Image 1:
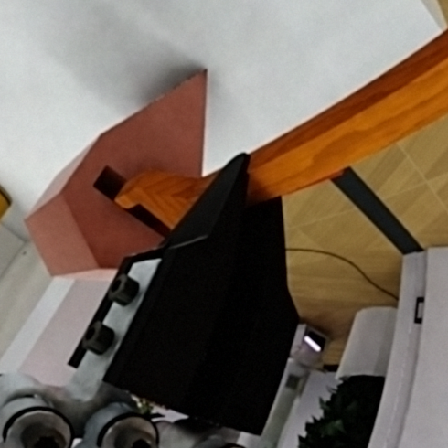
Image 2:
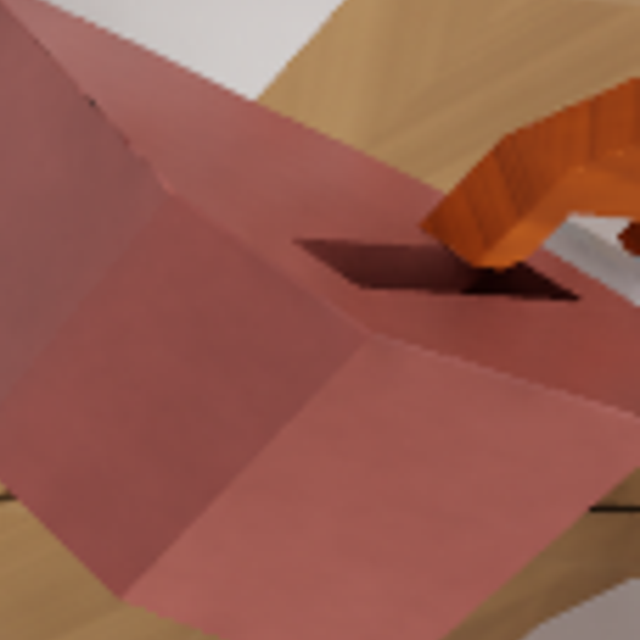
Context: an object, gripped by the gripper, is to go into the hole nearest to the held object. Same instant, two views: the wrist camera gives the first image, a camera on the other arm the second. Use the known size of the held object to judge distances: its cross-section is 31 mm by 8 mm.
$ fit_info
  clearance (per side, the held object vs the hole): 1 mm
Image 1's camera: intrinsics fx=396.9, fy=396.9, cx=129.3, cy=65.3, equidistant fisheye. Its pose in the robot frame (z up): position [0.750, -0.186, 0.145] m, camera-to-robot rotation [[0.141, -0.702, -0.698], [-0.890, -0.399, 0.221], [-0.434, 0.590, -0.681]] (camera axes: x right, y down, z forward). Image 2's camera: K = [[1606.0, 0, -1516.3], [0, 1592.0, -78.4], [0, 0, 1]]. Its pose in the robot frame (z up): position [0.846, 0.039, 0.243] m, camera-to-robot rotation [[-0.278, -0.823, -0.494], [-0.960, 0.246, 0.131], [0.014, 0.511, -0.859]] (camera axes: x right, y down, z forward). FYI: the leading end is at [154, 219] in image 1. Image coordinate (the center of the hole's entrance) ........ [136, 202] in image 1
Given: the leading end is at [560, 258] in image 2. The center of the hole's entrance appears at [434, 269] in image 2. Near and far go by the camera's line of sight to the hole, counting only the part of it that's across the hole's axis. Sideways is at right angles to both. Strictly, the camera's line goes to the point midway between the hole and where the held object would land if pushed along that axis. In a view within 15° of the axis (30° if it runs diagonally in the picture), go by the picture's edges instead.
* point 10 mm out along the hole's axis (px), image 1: [150, 195]
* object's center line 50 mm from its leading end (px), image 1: [257, 176]
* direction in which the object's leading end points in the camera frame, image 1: [-0.45, 0.50, 0.74]
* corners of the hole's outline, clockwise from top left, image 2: [286, 237], [506, 251], [587, 302], [359, 288]
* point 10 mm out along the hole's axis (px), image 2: [487, 214]
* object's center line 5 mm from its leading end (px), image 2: [589, 230]
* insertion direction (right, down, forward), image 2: [-0.09, 0.86, 0.51]
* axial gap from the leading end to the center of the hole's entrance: 7.5 mm
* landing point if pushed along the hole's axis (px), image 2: [519, 300]
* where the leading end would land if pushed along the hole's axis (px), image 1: [143, 224]
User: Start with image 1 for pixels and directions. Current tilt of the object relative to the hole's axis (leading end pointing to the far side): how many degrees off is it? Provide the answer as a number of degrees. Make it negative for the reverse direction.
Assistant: 1
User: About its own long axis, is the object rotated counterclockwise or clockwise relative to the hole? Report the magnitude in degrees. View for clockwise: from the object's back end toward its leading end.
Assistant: clockwise, 4 deg
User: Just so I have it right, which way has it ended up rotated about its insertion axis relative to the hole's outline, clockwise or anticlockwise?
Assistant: Clockwise
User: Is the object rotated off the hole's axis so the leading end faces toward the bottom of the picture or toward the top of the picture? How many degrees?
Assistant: 0 deg
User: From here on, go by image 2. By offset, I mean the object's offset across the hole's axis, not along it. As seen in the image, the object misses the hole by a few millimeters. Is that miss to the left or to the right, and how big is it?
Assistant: To the right, 7.7 mm
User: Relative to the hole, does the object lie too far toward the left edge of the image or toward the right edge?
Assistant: It lies too far toward the right edge.
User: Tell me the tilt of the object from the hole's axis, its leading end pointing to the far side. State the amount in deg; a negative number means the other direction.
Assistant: 0
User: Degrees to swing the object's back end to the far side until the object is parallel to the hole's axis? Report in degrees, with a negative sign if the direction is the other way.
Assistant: 0
